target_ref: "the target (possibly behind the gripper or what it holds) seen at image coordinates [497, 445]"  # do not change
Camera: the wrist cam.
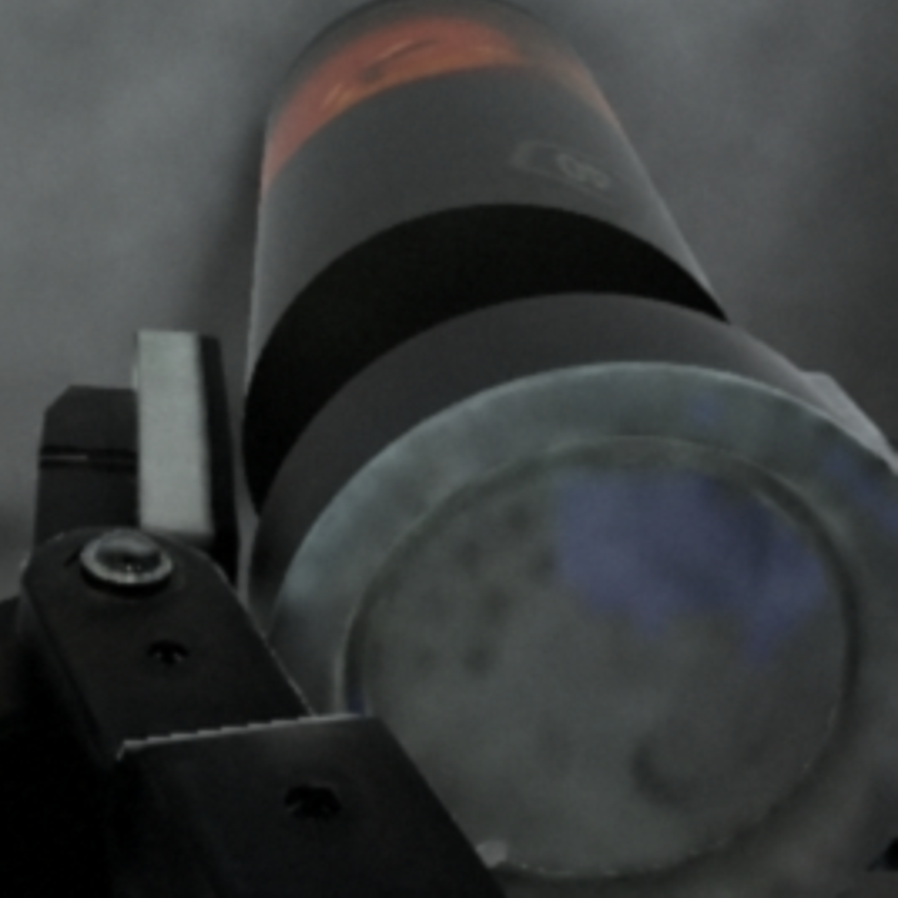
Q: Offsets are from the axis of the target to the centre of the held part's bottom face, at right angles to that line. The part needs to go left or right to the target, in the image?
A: Left

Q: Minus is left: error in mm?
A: 2.4 mm

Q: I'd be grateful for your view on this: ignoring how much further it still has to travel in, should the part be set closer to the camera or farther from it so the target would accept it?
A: farther

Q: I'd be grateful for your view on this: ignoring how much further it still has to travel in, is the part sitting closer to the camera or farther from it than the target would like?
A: closer

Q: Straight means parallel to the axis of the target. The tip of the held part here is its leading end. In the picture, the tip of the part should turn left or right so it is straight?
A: right

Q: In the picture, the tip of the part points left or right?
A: left

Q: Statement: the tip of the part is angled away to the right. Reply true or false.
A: false
